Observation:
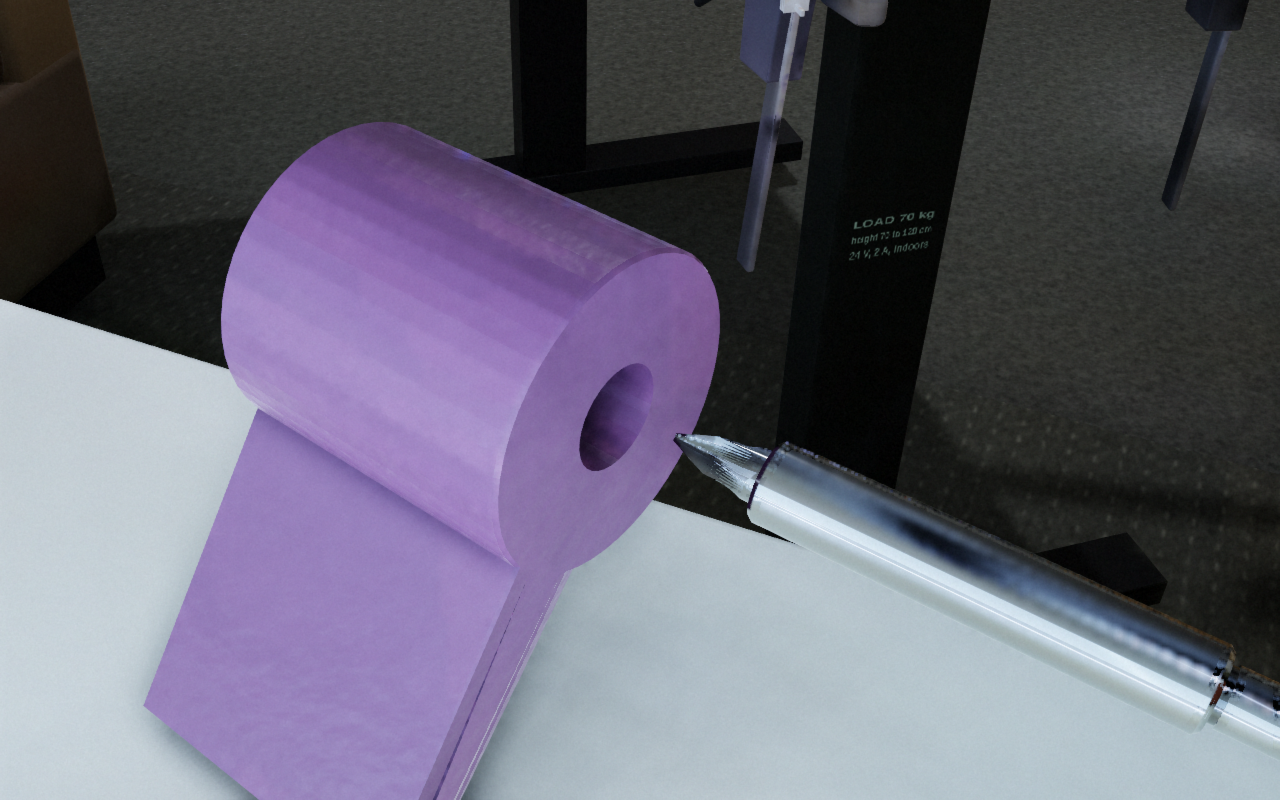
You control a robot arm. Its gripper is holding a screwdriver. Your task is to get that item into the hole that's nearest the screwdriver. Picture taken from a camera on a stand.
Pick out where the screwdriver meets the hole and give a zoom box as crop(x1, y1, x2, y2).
crop(440, 170, 930, 660)
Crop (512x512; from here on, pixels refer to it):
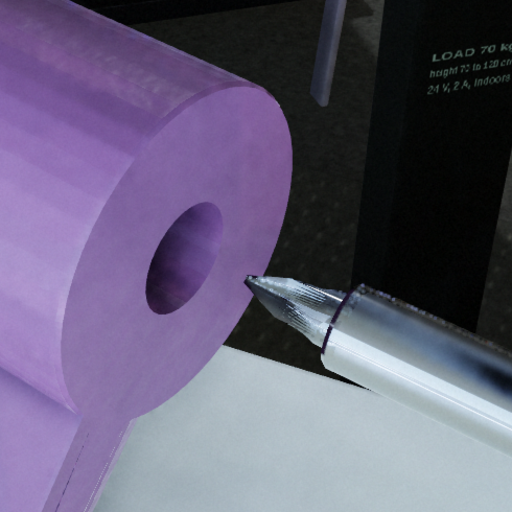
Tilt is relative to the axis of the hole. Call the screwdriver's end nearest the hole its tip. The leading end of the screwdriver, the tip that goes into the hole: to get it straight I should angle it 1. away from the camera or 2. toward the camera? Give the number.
1
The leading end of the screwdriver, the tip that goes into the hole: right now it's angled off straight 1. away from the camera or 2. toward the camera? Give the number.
2
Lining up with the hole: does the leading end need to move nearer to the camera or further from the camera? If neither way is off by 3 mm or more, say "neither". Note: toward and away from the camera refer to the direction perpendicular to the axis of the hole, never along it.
Further
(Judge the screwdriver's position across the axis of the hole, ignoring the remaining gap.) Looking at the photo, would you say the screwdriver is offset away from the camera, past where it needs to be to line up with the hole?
No
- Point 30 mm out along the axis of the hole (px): (421, 383)
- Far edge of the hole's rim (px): (210, 271)
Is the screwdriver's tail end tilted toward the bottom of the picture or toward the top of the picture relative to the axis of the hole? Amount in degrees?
2 degrees up
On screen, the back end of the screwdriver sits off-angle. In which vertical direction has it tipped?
Up
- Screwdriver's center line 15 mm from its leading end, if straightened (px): (368, 342)
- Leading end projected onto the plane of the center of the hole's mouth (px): (174, 240)
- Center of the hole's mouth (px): (185, 258)
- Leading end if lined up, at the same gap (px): (256, 296)
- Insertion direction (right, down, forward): [-0.79, -0.41, 0.46]
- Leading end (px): (246, 278)
